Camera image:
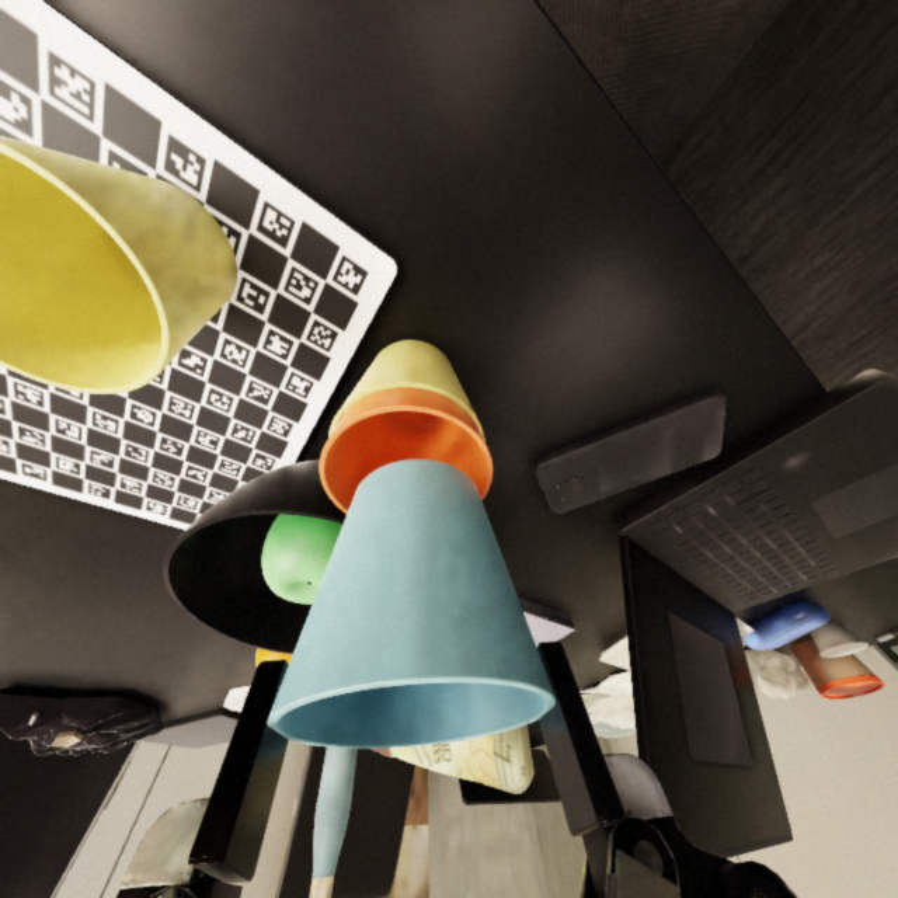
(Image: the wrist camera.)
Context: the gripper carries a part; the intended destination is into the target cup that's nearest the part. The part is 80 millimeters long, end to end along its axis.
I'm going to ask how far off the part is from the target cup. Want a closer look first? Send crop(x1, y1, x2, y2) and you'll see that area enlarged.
crop(110, 320, 660, 870)
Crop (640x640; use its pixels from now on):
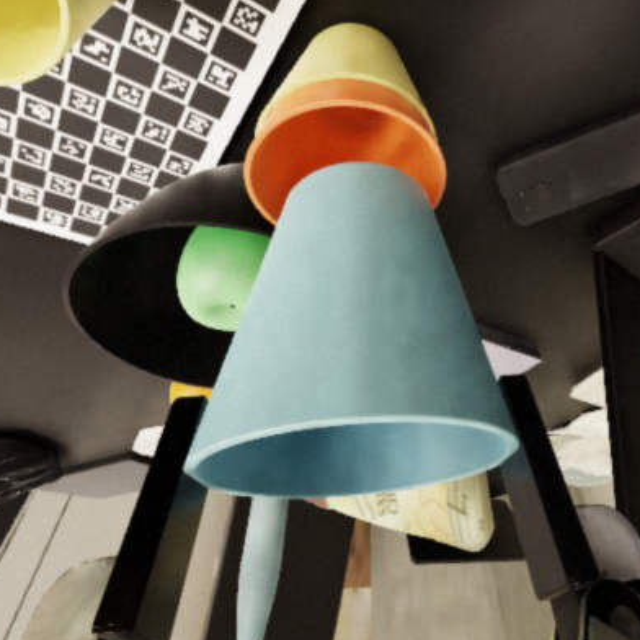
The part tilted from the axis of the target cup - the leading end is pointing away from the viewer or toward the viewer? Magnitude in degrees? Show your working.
Leading end at (358, 212)
50 mm back along its center line: (358, 339)
If it were straight, that would be at (356, 337)
The difference has a component of 2.3 px away from the viewer
At about 1.57 px/mm, that's 2.3 / 1.57 = 1.5 mm
Its rear end leans asin(1.5 / 50) = 2° that way, so its leading end points toward the viewer
So: 2 degrees toward
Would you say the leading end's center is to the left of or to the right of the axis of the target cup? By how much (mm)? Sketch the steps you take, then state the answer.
Leading end at (358, 212), target cup at (347, 185)
Gap along the axis ≈ 3.6 mm
Pushed straight in, it lands at (359, 205)
Its miss has a component of 11.9 px to the right
Scale that way ≈ 2.5 px/mm
Offset = 11.9 / 2.5 = 4.8 mm
So: 4.8 mm right
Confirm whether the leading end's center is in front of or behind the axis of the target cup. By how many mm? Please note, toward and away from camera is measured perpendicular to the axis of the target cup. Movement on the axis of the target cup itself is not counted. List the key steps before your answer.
Leading end at (358, 212), target cup at (347, 185)
Gap along the axis ≈ 3.6 mm
Pushed straight in, it lands at (359, 205)
Its miss has a component of 19.5 px away from the viewer
Scale that way ≈ 1.76 px/mm
Offset = 19.5 / 1.76 = 11.1 mm
So: 11.1 mm behind
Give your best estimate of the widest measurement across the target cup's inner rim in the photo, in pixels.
189
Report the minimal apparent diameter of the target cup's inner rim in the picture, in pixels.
136
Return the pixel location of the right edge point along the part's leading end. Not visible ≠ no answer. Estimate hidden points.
(428, 212)
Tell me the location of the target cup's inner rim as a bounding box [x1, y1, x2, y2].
[250, 107, 439, 243]
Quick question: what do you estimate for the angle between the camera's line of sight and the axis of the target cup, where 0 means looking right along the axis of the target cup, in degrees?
44
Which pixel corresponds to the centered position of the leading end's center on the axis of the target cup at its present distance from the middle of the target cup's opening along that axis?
(347, 192)
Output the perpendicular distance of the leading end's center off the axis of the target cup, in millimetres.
12.1
